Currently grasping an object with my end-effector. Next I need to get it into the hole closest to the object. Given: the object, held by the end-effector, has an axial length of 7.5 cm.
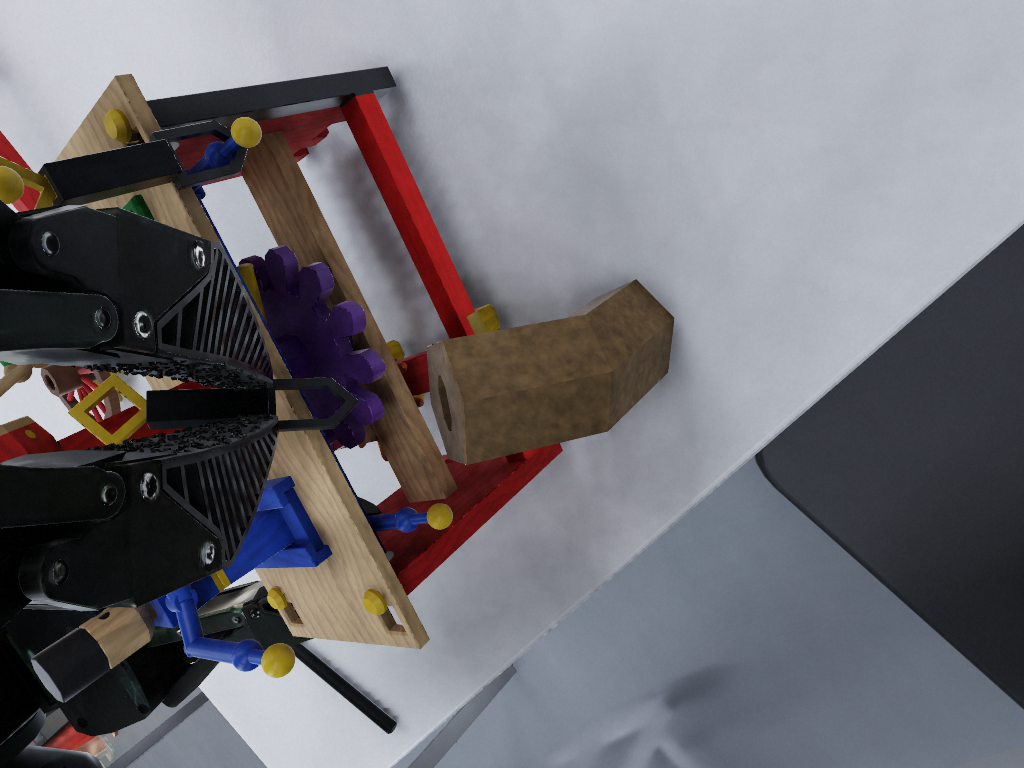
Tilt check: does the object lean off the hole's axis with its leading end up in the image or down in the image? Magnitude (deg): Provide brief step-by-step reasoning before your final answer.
Leading end at (357, 402)
50 mm back along its center line: (173, 409)
If it were straight, that would be at (177, 438)
The difference has a component of 28.6 px up in the image
At about 3.63 px/mm, that's 28.6 / 3.63 = 7.9 mm
Its back end leans asin(7.9 / 50) = 9° that way, so its leading end points down in the image
So: down, 9°
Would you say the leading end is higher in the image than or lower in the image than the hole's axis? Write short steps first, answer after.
Leading end at (357, 402), hole at (444, 403)
Gap along the axis ≈ 26.4 mm
Pushed straight in, it lands at (442, 385)
Its miss has a component of 18.2 px up in the image
Scale that way ≈ 3.21 px/mm
Offset = 18.2 / 3.21 = 5.7 mm
So: higher
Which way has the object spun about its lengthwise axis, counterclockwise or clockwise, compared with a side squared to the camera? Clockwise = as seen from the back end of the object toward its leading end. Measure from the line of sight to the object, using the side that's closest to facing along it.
counterclockwise
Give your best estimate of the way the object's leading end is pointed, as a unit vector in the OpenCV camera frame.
[0.94, -0.03, 0.33]
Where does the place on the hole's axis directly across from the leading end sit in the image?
(360, 420)
